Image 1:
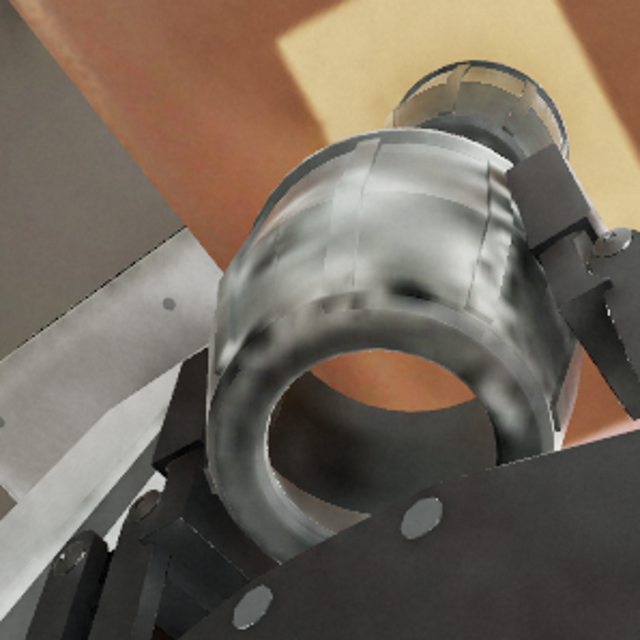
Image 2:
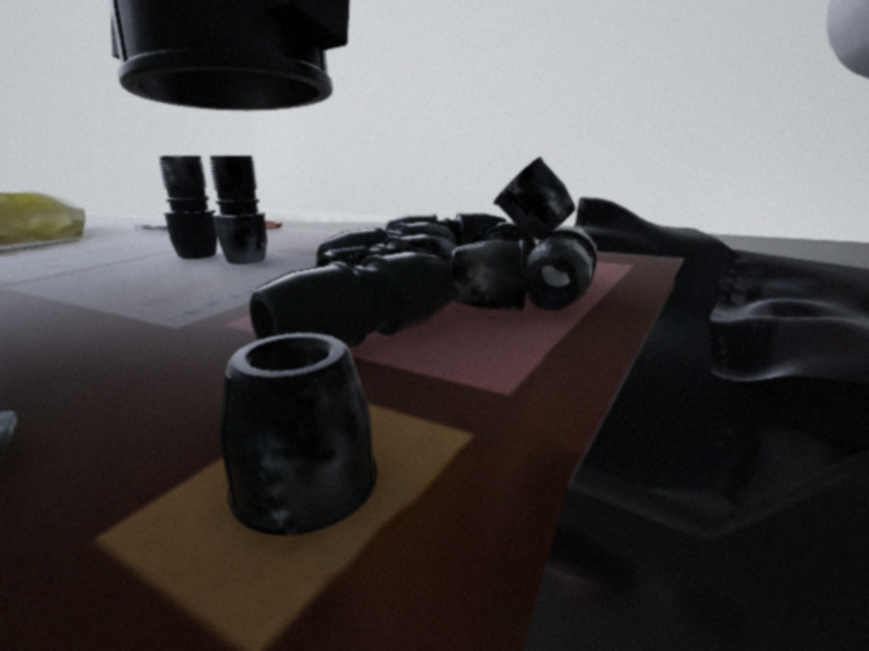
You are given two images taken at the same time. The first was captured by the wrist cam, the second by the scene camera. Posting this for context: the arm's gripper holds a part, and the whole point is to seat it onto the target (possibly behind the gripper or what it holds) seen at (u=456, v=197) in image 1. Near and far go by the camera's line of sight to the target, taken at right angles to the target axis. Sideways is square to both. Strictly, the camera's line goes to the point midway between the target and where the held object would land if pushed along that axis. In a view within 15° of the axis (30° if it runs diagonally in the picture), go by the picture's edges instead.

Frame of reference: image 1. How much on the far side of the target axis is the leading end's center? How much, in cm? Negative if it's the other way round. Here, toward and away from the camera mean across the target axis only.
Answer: -0.54

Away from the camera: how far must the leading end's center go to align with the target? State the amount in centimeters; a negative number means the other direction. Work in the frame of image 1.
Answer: 0.54

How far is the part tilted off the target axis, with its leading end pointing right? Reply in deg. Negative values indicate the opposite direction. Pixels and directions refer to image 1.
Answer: -6

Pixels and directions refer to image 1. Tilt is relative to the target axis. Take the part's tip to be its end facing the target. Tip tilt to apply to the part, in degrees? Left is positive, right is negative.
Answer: -6°
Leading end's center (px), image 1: [409, 288]
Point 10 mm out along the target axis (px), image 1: [450, 210]
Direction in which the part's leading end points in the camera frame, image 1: [-0.02, -0.36, 0.93]
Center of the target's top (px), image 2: [289, 352]
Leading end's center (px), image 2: [234, 92]
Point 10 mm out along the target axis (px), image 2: [285, 320]
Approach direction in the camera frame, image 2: [0.01, 0.94, 0.35]
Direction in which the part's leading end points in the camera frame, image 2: [0.04, 0.97, 0.25]
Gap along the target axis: 6.87 cm
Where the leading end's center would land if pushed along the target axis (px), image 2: [270, 354]
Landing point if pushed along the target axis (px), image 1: [464, 174]
